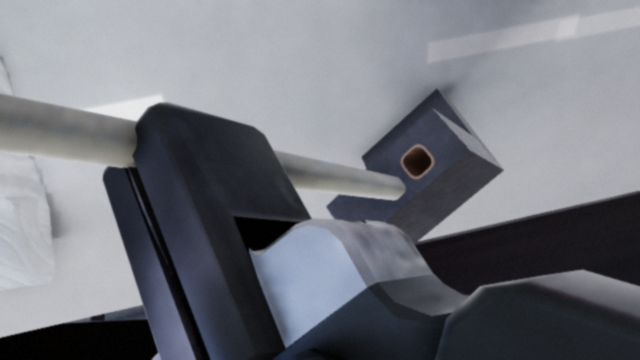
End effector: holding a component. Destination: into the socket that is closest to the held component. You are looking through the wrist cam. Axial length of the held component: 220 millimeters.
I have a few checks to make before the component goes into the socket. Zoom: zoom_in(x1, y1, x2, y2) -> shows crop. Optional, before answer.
zoom_in(310, 130, 450, 270)
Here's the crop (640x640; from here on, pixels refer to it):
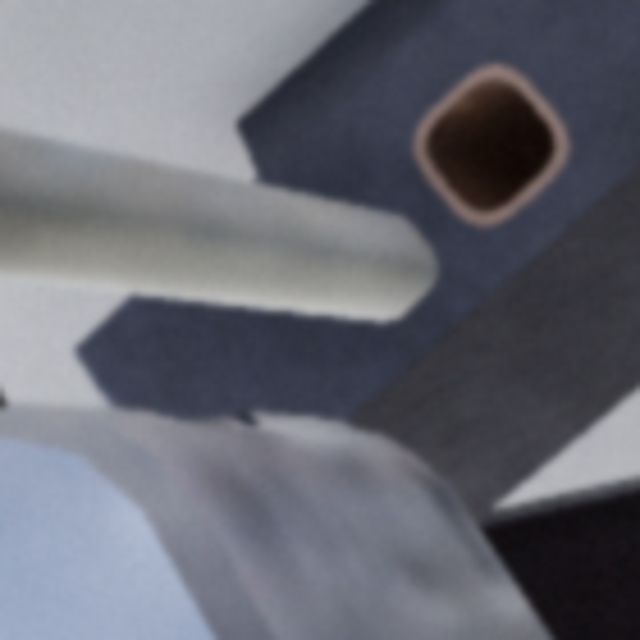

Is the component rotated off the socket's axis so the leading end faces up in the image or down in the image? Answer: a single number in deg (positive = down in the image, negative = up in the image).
-1

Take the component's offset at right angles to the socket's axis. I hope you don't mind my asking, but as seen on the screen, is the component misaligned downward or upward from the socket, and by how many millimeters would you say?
Downward, 9.0 mm

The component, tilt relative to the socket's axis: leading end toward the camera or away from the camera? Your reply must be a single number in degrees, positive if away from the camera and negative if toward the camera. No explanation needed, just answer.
-3

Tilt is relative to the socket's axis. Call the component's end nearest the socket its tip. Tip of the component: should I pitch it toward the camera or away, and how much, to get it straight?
Away, 3°

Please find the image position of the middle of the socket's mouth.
(489, 145)

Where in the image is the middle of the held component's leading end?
(394, 268)

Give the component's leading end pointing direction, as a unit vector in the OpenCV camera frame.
[0.57, 0.09, 0.81]

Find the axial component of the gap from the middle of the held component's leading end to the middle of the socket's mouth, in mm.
9.6 mm

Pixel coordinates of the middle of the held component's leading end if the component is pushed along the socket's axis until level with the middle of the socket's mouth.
(452, 280)

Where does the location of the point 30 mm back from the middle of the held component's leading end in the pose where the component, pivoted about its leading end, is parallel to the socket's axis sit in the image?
(155, 218)
